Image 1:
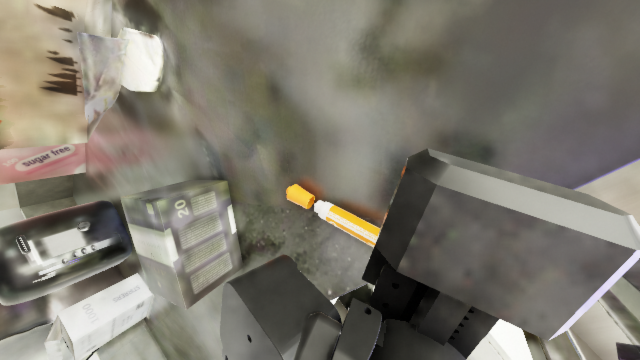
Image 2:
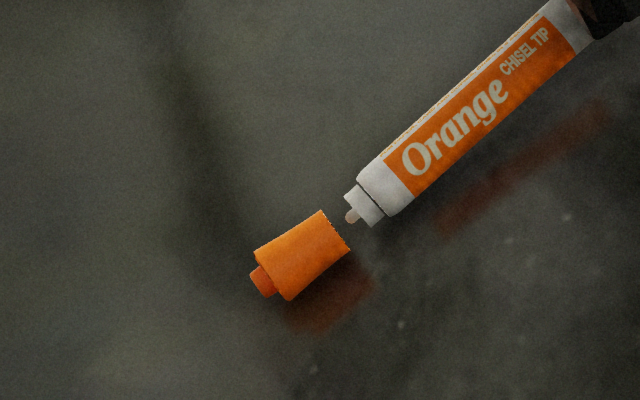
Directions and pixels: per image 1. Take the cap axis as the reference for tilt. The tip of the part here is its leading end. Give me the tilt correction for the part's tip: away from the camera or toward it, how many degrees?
Toward the camera, 6°
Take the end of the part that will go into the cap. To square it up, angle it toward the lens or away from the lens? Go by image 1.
Toward the lens
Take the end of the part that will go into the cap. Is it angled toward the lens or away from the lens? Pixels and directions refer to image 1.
Away from the lens
